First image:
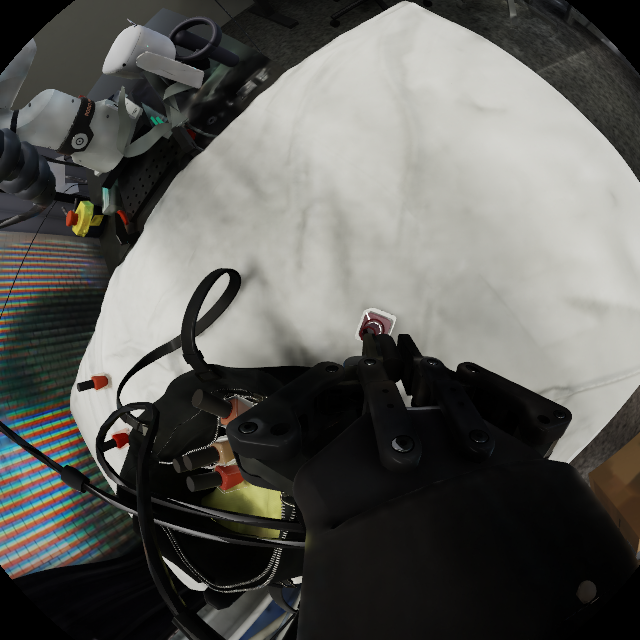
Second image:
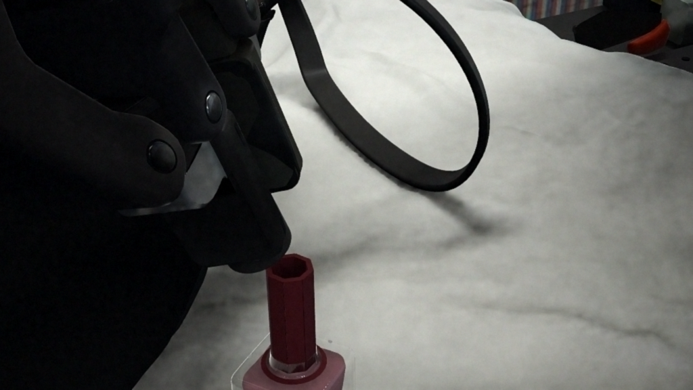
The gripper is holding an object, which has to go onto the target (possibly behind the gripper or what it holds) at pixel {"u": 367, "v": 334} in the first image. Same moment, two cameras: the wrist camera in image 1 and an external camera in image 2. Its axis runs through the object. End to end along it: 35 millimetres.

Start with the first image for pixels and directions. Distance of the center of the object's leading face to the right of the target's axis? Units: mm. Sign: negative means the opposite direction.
12

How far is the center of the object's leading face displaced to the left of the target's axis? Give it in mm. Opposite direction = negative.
-12

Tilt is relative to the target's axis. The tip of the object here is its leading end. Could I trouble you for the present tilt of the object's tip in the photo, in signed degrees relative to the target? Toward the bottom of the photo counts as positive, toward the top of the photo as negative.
-15°

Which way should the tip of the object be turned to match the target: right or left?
Right

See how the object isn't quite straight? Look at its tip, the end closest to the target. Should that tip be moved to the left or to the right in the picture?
Right

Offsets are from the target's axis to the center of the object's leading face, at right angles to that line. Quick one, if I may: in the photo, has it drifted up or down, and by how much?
Down, 5 mm

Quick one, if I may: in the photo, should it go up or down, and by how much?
Up, 5 mm
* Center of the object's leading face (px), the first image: (382, 345)
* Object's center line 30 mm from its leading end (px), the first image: (389, 367)
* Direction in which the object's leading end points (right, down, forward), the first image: [0.06, -0.34, 0.94]
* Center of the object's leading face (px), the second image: (258, 246)
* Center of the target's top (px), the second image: (289, 267)
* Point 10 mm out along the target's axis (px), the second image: (287, 235)
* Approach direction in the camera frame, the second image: [0.00, 0.86, 0.52]
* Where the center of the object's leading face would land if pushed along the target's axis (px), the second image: (261, 294)
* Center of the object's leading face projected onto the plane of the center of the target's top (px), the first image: (384, 341)

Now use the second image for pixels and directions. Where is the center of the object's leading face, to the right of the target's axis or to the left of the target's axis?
Left

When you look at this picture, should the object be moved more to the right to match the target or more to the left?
right
